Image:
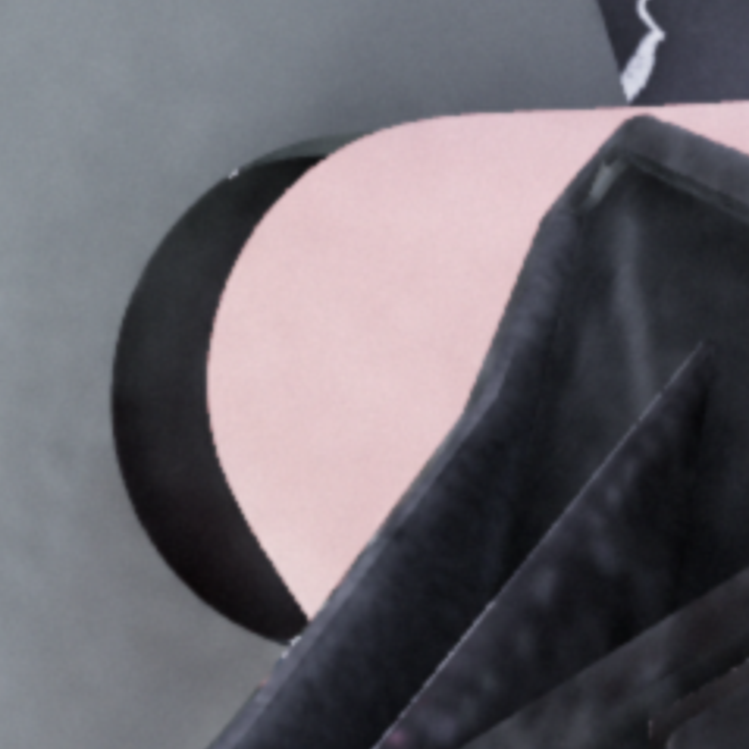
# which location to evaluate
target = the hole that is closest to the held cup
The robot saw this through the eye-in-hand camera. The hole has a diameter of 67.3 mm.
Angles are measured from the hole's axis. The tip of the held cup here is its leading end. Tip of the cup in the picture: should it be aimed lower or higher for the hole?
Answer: lower
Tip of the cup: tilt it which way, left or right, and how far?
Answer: 7.3° to the right
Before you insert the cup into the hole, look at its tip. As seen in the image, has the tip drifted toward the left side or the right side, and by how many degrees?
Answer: The left side, 7.3 degrees
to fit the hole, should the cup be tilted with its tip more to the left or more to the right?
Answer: right
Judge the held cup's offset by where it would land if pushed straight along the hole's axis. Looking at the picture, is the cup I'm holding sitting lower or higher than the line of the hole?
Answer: higher
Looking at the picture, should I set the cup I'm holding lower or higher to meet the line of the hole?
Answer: lower
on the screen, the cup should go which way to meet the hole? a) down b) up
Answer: a
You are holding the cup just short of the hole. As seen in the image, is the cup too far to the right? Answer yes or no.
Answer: Yes
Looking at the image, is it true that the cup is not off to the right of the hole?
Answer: No
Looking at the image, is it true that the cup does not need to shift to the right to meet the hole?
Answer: Yes
